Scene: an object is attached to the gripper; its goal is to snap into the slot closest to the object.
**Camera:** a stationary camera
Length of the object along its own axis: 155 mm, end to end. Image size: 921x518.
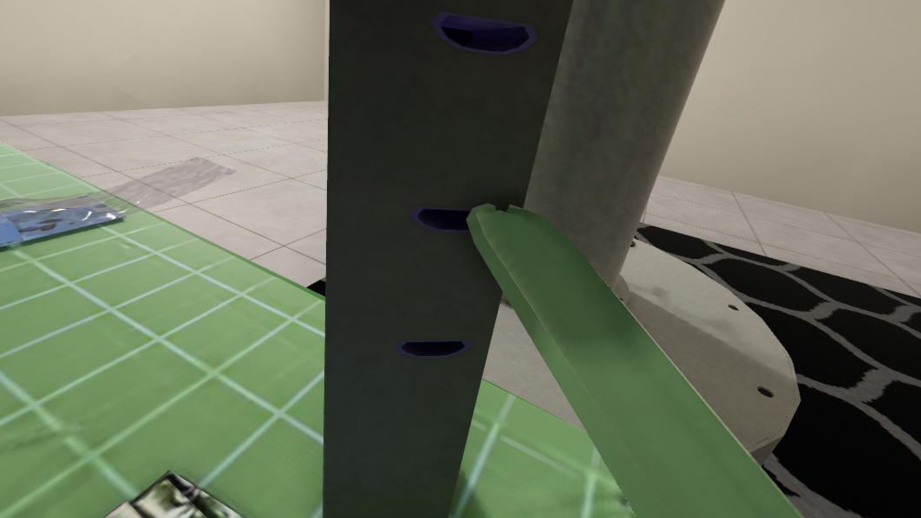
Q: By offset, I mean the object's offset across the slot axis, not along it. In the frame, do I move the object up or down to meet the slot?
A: down
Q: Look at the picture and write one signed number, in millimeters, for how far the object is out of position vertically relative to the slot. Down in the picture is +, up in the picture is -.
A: -8.5 mm
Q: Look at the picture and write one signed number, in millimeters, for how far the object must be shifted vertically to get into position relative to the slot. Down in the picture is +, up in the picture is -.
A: +8.5 mm
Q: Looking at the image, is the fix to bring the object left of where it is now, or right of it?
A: The fix is to bring it left.
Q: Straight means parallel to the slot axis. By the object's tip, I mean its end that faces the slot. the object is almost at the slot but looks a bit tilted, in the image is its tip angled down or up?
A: its tip is angled up.
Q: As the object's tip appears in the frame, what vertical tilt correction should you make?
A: Tip tilted down
